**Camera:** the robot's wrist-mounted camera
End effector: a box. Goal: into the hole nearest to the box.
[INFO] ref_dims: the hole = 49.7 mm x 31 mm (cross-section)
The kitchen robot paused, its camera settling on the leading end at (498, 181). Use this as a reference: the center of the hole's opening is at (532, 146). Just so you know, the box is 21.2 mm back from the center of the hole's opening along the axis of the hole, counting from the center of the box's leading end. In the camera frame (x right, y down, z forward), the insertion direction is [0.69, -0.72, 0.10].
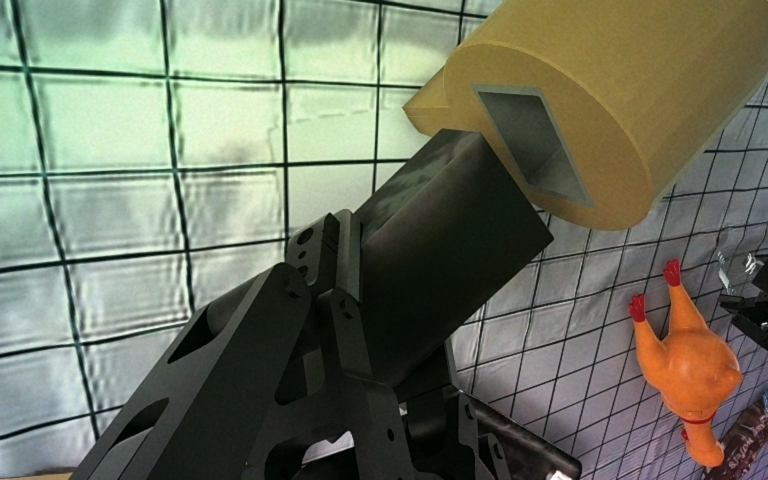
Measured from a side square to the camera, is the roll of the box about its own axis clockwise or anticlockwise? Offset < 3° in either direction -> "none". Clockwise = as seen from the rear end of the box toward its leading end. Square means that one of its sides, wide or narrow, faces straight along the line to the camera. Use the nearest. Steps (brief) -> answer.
Across its leading end, its midline runs from (460, 127) to (533, 228)
Square to the camera, that would run from (451, 132) to (547, 231)
So it's rolled about 28° clockwise
=> Clockwise

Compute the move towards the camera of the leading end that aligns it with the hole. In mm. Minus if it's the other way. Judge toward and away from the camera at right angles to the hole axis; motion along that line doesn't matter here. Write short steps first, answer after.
Leading end at (498, 181), hole at (532, 146)
Gap along the axis ≈ 21.2 mm
Pushed straight in, it lands at (538, 139)
Its miss has a component of 9.2 px nearer to the camera
Scale that way ≈ 1.35 px/mm
Offset = 9.2 / 1.35 = 6.8 mm
=> -6.8

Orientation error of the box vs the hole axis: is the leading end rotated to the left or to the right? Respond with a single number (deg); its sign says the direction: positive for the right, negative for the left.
3

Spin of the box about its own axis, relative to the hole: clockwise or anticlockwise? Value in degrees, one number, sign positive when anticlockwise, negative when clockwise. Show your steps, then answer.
Across its leading end, its midline runs from (460, 127) to (533, 228)
Matched to the hole, that would run from (467, 129) to (525, 224)
So it's rolled about 11° anticlockwise
=> 11

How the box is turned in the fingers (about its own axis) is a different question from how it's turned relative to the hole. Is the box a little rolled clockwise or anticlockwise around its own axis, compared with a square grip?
Anticlockwise

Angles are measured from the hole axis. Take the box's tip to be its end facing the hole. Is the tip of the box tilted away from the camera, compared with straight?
No

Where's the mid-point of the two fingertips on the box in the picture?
(377, 281)

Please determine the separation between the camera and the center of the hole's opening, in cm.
17.9 cm

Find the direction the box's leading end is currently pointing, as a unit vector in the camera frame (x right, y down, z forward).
[0.73, -0.68, 0.01]

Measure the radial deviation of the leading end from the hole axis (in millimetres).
6.9
